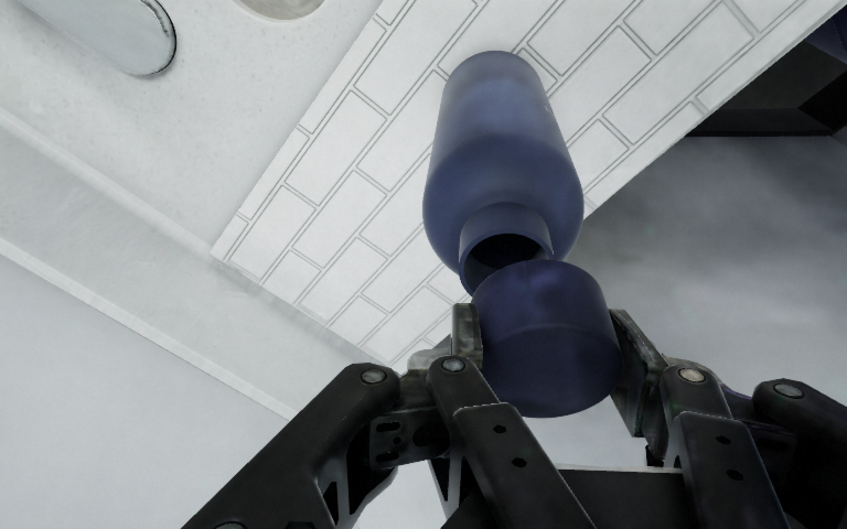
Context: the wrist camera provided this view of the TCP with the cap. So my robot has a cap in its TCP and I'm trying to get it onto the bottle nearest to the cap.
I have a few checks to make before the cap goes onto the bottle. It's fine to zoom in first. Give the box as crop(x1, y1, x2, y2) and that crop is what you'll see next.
crop(290, 100, 620, 430)
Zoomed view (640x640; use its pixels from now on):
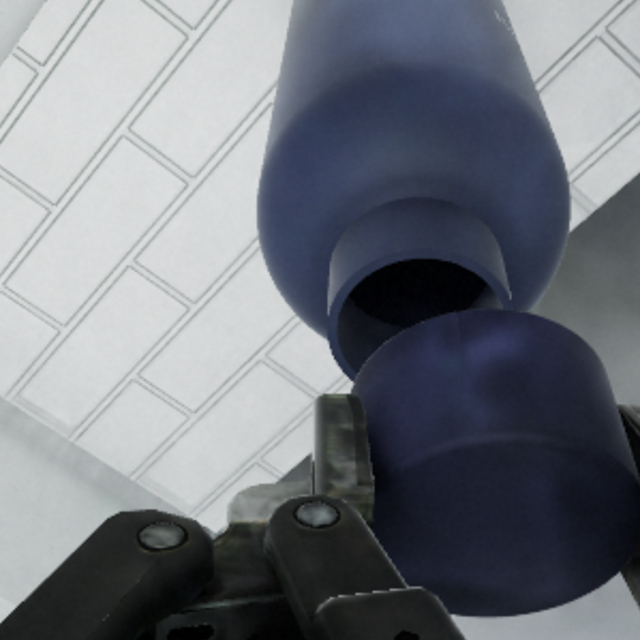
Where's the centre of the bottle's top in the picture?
(420, 330)
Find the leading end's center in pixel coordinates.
(476, 403)
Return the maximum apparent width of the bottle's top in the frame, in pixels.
188 px
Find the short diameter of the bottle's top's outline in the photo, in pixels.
153 px
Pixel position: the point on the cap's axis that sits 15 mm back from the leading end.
(487, 472)
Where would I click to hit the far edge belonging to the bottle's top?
(430, 404)
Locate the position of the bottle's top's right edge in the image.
(516, 319)
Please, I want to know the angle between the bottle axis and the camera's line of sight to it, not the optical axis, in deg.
34 degrees
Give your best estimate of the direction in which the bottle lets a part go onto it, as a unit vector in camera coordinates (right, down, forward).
[0.08, -0.55, 0.83]
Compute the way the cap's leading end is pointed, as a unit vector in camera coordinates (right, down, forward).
[0.04, -0.65, 0.76]
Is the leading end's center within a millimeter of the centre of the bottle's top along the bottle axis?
no
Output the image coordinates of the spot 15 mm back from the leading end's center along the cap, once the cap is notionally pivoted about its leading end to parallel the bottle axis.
(485, 464)
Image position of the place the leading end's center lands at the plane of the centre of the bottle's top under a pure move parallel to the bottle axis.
(461, 302)
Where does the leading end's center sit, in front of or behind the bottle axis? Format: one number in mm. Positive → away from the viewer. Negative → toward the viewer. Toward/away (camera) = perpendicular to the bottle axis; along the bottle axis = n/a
-5.4
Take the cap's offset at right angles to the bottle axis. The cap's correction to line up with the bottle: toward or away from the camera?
Away
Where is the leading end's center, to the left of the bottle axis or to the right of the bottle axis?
right
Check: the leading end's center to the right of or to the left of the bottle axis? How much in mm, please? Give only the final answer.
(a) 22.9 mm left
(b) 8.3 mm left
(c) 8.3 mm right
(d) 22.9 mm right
c
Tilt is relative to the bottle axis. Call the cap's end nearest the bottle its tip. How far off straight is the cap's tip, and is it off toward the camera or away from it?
7°, toward the camera
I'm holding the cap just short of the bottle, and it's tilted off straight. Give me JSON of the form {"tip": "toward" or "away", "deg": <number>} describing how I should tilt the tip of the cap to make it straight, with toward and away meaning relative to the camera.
{"tip": "away", "deg": 7}
